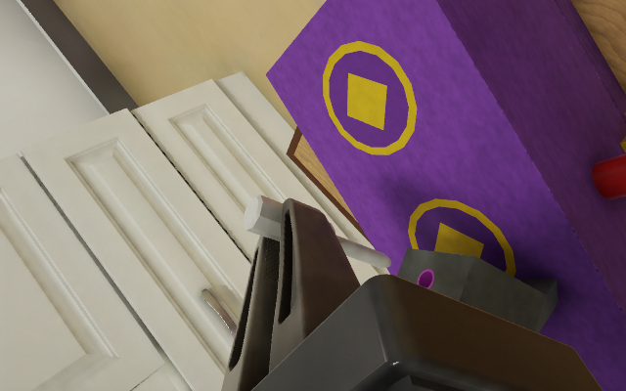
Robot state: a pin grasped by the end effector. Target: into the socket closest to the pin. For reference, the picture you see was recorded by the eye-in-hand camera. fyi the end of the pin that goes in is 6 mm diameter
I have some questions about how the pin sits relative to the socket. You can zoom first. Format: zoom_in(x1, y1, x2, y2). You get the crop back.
zoom_in(310, 200, 470, 360)
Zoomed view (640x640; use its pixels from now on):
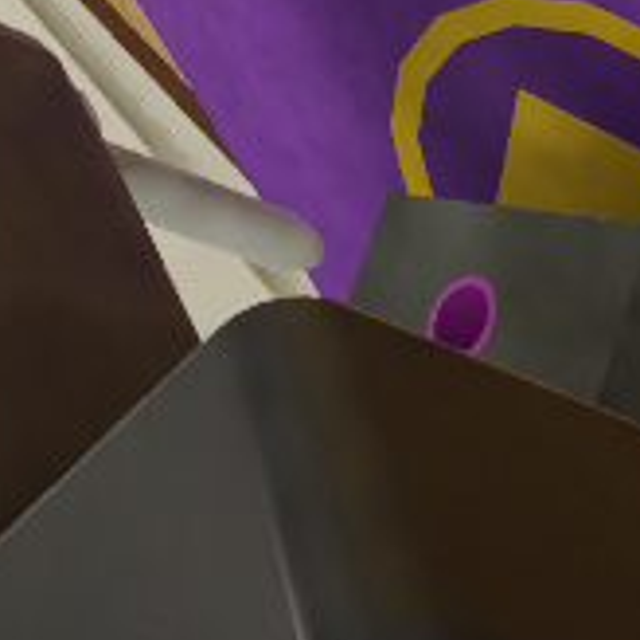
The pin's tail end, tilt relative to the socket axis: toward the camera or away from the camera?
Toward
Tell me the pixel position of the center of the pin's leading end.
(315,253)
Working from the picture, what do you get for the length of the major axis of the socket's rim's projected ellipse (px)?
77 px
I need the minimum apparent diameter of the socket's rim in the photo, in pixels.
49 px
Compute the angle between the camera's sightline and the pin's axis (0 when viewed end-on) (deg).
50°
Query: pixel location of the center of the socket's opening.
(460,320)
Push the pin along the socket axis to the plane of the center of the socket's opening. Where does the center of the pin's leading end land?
(418,304)
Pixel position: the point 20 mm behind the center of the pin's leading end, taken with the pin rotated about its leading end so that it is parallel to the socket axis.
(156,173)
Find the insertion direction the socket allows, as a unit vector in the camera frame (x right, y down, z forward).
[0.83, 0.44, 0.35]
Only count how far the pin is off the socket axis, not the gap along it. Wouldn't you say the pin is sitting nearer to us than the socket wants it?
No
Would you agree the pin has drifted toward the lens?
No
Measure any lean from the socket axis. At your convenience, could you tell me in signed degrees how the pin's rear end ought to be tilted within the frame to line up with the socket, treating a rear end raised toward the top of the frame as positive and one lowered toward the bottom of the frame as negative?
+5°
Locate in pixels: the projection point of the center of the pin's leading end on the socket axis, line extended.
(355,267)
